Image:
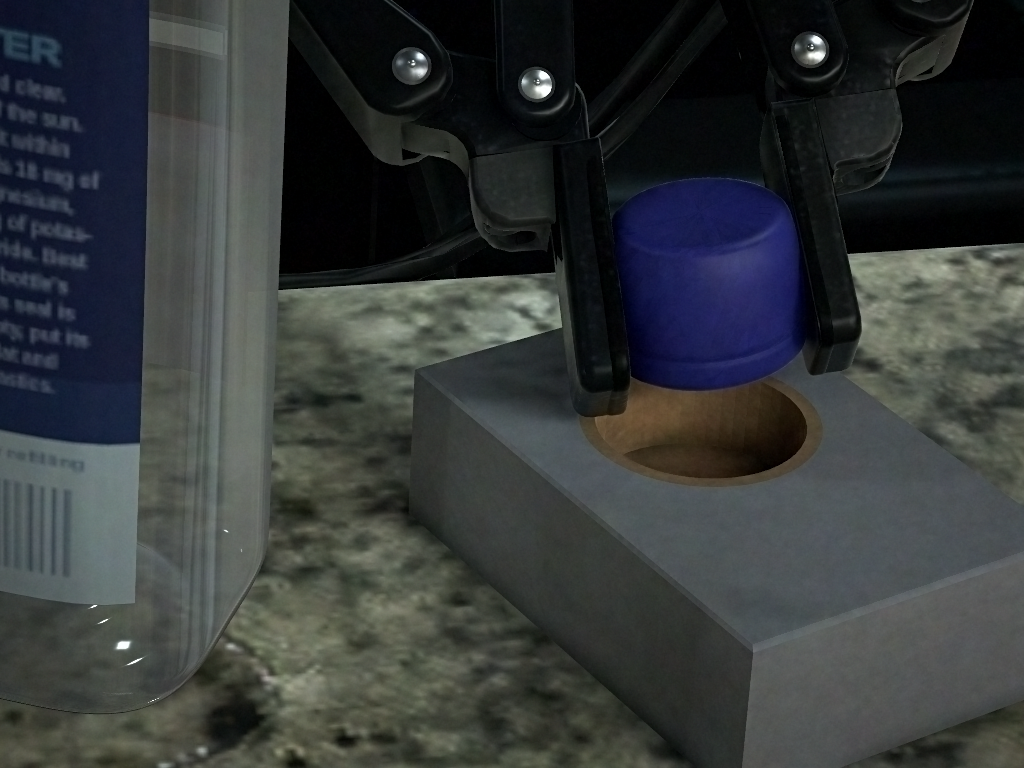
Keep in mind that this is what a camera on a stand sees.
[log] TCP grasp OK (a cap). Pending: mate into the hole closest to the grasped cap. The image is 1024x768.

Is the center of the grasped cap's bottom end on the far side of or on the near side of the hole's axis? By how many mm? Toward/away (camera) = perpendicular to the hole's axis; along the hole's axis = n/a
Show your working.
Bottom at [708, 348], hole at [701, 422]
Gap along the axis ≈ 13.2 mm
Pushed straight in, it lands at [701, 422]
Its miss has a component of 0.7 px to the near side
Scale that way ≈ 3.33 px/mm
Offset = 0.7 / 3.33 = 0.2 mm
So: Near side, 0.2 mm
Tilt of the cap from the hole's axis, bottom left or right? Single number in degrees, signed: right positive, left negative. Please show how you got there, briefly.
Bottom at [708, 348]
20 mm back along its center line: [698, 232]
If it were straight, that would be at [718, 232]
The difference has a component of 19.6 px left
At about 6.69 px/mm, that's 19.6 / 6.69 = 2.9 mm
Its top leans asin(2.9 / 20) = 8° that way, so its bottom points right
So: 8
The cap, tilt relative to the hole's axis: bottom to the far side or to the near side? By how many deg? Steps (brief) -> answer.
Bottom at [708, 348]
20 mm back along its center line: [698, 232]
If it were straight, that would be at [718, 232]
The difference has a component of 0.1 px to the far side
At about 3.14 px/mm, that's 0.1 / 3.14 = 0.0 mm
Its top leans asin(0.0 / 20) = 0° that way
So: 0 deg
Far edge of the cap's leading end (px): [712, 300]
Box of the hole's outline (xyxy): [594, 368, 807, 478]
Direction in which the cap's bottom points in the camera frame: [0.10, 0.86, 0.49]
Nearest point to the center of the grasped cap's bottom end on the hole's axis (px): [707, 347]
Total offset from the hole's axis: 0.2 mm
